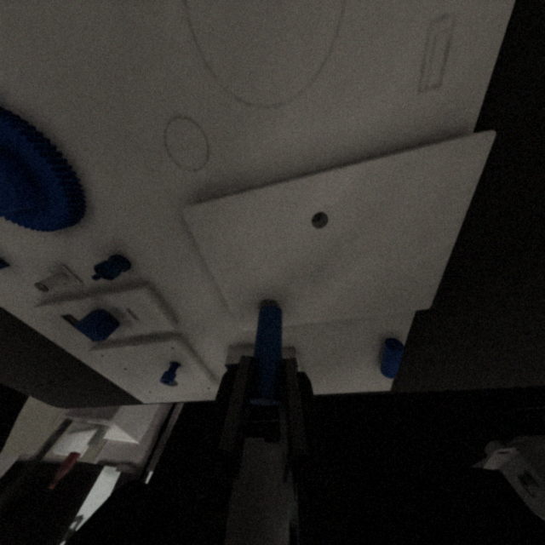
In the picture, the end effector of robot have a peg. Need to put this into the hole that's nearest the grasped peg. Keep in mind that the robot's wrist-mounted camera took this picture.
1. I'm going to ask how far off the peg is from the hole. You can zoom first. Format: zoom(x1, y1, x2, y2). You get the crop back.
zoom(190, 250, 380, 440)
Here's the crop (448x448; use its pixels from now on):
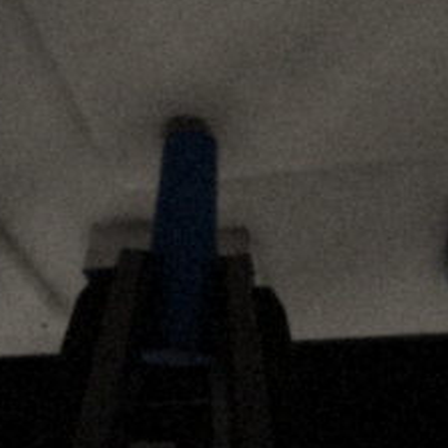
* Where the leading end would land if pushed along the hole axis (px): [192, 116]
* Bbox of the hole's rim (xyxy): [160, 115, 211, 152]
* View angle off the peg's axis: 56 deg
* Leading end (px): [190, 143]
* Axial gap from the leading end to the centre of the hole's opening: 12.2 mm
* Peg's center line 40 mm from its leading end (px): [181, 300]
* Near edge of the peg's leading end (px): [192, 127]
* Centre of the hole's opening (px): [185, 134]
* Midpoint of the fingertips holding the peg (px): [180, 308]
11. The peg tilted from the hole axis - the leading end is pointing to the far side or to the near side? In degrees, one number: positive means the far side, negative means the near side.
-10
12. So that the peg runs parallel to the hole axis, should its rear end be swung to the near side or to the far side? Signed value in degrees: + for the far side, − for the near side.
-10
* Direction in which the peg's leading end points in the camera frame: [0.04, -0.67, 0.74]
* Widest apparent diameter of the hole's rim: 51 px
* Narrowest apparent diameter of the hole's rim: 37 px
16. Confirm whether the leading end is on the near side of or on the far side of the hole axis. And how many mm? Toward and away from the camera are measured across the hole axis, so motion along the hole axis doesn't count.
Near side, 8.5 mm
